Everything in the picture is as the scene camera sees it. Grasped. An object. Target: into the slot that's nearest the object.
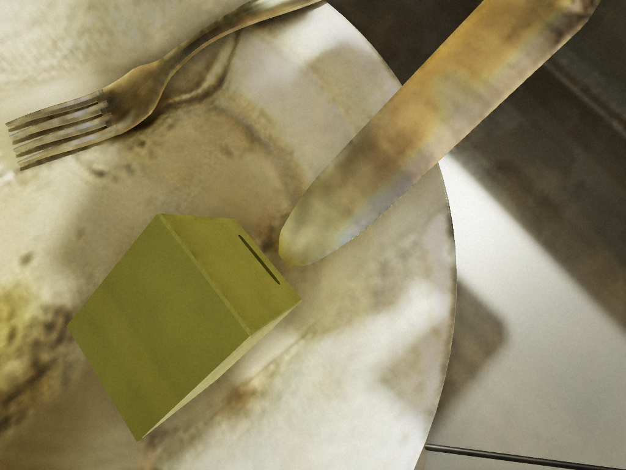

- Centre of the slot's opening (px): (258, 259)
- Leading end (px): (283, 259)
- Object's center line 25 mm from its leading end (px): (353, 191)
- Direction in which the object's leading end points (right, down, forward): [-0.70, 0.67, 0.25]
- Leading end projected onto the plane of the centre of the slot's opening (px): (265, 276)
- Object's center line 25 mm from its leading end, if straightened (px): (352, 190)
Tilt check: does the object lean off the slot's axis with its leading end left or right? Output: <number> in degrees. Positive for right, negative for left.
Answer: -1
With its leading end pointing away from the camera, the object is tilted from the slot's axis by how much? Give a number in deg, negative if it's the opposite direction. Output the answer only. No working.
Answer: +1
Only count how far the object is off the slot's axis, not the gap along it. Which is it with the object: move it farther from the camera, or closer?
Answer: Move it farther from the camera, 5.1 mm.
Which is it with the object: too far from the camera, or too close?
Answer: Too close to the camera, 5.1 mm.
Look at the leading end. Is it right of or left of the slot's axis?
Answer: Right
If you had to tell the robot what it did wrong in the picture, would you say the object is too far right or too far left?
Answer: I'd say it's too far right.
